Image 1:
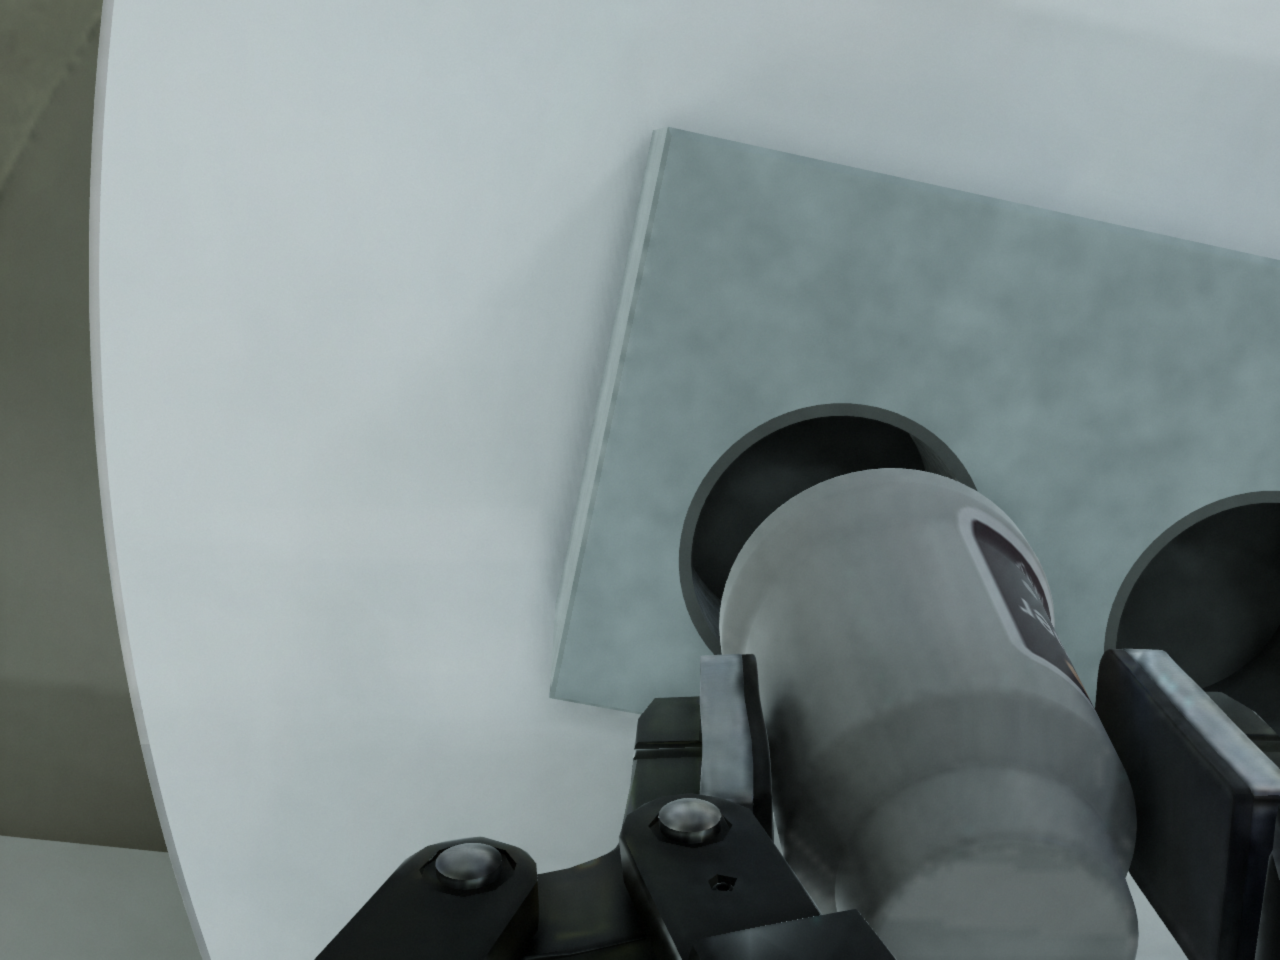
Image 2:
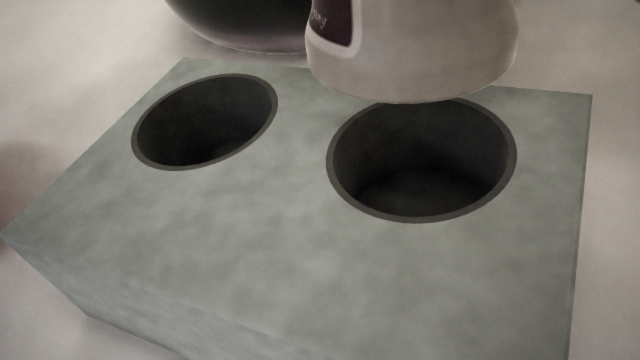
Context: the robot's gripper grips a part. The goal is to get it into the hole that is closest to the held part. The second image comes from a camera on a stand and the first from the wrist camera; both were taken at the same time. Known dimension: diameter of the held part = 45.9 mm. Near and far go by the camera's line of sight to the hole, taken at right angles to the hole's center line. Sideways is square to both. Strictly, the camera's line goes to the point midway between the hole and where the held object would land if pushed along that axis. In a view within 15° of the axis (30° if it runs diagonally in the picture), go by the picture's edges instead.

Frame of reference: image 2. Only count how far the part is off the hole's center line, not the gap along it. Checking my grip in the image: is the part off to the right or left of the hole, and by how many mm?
Left, 1.2 mm
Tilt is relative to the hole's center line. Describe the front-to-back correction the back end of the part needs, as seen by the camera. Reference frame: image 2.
Leaning toward the camera
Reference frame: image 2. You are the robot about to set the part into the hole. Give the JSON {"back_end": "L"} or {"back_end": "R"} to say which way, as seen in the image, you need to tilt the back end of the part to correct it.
{"back_end": "L"}
